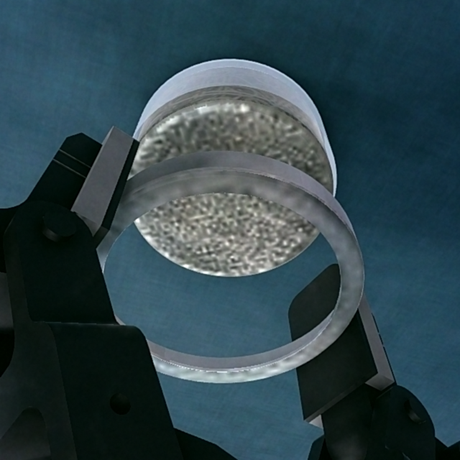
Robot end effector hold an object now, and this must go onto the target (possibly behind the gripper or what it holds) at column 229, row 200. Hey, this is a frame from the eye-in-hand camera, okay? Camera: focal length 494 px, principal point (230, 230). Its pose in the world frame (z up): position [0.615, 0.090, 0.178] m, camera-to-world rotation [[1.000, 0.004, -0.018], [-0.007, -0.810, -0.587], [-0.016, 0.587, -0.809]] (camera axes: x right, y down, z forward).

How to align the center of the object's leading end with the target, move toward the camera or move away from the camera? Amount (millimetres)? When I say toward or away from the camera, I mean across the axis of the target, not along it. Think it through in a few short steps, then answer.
Leading end at (222, 271), target at (229, 200)
Gap along the axis ≈ 24.5 mm
Pushed straight on, it lands at (224, 212)
Its miss has a component of 12.2 px away from the camera
Scale that way ≈ 3.09 px/mm
Offset = 12.2 / 3.09 = 3.9 mm
Answer: toward, 3.9 mm
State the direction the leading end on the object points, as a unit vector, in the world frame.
[-0.02, -0.01, -1.00]
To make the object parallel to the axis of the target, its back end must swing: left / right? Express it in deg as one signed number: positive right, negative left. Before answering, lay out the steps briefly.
Leading end at (222, 271)
10 mm back along its center line: (222, 301)
If it were straight, that would be at (220, 301)
The difference has a component of 1.1 px right
At about 4.62 px/mm, that's 1.1 / 4.62 = 0.2 mm
Its back end leans asin(0.2 / 10) = 1° that way, so its leading end points left
Answer: -1
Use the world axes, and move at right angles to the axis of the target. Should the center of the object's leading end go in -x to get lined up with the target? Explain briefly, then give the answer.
Move right ≈ 1.0 mm, along [1.00, -0.04, 0.00]
Move away from the camera ≈ -3.9 mm, along [-0.04, -1.00, 0.00]
x: 1.0 × 1.0 + -3.9 × -0.04 = 1.2 mm
Answer: no
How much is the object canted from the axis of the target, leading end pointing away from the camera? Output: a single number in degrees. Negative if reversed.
0
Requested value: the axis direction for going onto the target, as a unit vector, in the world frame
[0.00, 0.00, -1.00]
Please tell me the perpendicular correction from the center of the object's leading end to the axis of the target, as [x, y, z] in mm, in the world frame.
[1.2, 3.9, 0.0]
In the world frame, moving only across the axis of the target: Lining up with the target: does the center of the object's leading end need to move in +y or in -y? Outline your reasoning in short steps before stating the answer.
Move right ≈ 1.0 mm, along [1.00, -0.04, 0.00]
Move away from the camera ≈ -3.9 mm, along [-0.04, -1.00, 0.00]
y: 1.0 × -0.04 + -3.9 × -1.0 = 3.9 mm
Answer: +y
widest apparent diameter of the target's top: 209 px
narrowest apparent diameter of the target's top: 176 px
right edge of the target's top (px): (333, 205)
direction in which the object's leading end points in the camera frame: [-0.01, -0.58, 0.81]
